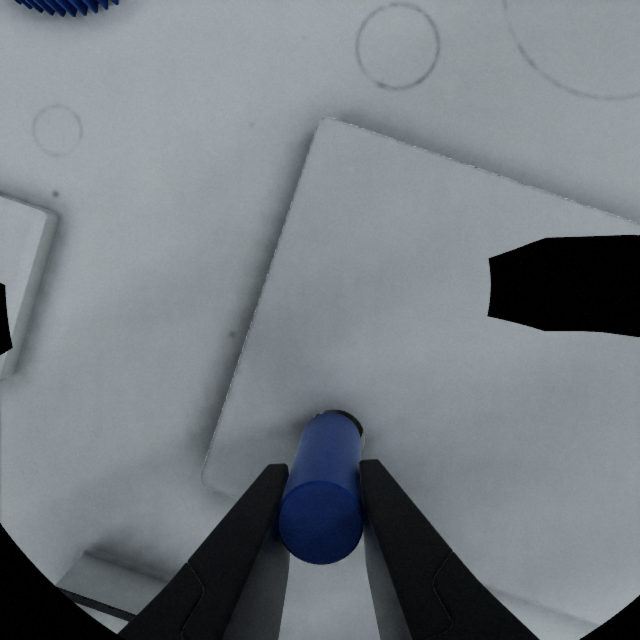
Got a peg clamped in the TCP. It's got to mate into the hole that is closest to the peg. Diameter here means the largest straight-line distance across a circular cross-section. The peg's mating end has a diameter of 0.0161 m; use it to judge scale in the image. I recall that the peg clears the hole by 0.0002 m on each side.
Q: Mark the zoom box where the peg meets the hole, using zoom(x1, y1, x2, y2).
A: zoom(220, 390, 400, 570)
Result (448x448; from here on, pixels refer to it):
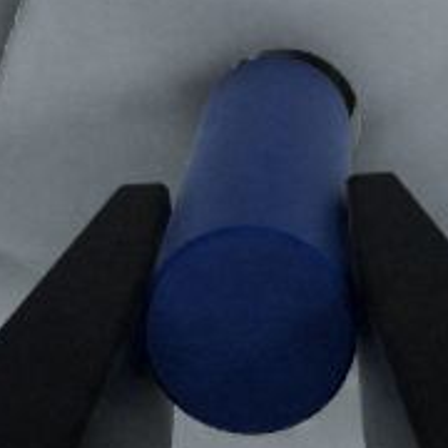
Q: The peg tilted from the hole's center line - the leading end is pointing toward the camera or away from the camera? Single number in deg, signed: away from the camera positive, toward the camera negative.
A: 0
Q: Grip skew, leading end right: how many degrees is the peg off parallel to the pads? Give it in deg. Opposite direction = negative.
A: 1
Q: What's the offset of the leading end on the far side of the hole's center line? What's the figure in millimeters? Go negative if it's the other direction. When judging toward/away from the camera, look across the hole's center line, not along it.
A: -0.4
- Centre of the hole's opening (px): (284, 124)
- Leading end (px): (275, 126)
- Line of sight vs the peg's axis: 17 degrees
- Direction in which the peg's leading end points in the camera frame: [0.05, -0.09, 0.99]
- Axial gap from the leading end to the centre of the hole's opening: 2.4 mm
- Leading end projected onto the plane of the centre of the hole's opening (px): (276, 120)
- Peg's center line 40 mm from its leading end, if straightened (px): (264, 276)
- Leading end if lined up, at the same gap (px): (283, 131)
